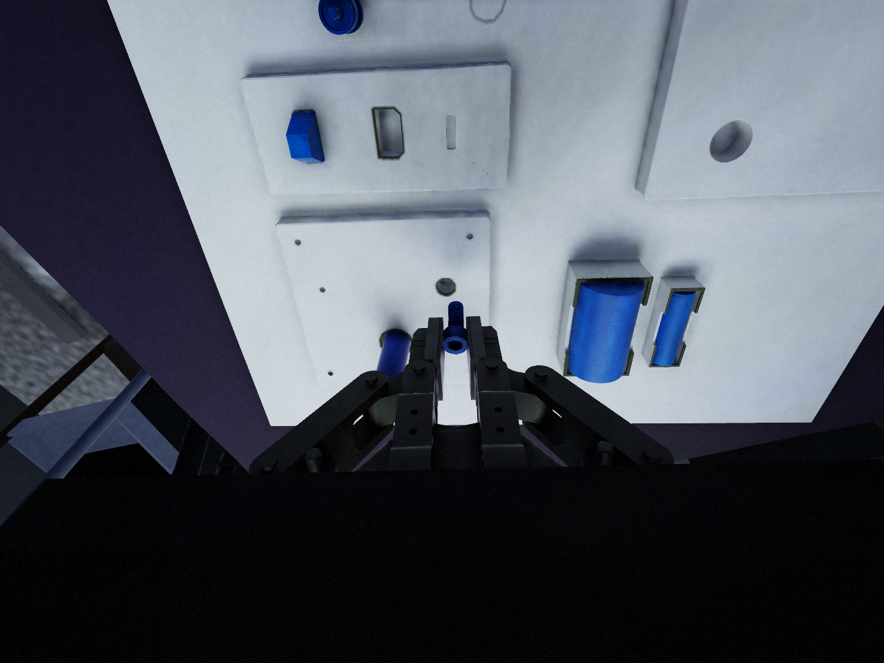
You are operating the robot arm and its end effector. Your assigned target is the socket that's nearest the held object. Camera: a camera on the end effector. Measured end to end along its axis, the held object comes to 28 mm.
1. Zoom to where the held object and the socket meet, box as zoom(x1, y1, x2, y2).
zoom(420, 250, 520, 350)
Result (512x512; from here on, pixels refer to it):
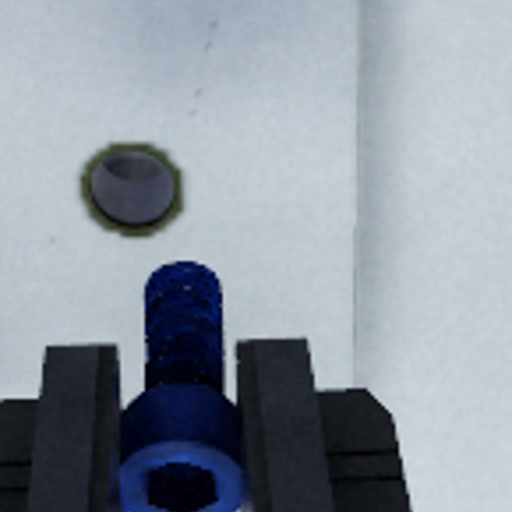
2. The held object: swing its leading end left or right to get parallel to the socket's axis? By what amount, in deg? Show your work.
Leading end at (182, 286)
20 mm back along its center line: (181, 426)
If it were straight, that would be at (180, 399)
The difference has a component of 2.6 px right
At about 10.63 px/mm, that's 2.6 / 10.63 = 0.2 mm
Its rear end leans asin(0.2 / 20) = 1° that way, so its leading end points left
=> 1° right
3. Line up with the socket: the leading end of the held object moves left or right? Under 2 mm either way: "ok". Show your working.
Leading end at (182, 286), socket at (133, 190)
Gap along the axis ≈ 20.0 mm
Pushed straight in, it lands at (184, 189)
Its miss has a component of 51.2 px right
Scale that way ≈ 9.25 px/mm
Offset = 51.2 / 9.25 = 5.5 mm
=> Left
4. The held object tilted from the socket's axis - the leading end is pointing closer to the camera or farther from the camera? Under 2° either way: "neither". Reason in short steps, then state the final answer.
If it were straight, the held object would be seen about 32° from end-on
It's seen about 41° from end-on
Its rear end leans 41 - 32 = 9° farther from the camera, so its leading end points closer to the camera
=> Closer
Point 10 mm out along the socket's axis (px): (130, 237)
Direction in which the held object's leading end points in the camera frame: [0.03, -0.70, 0.71]
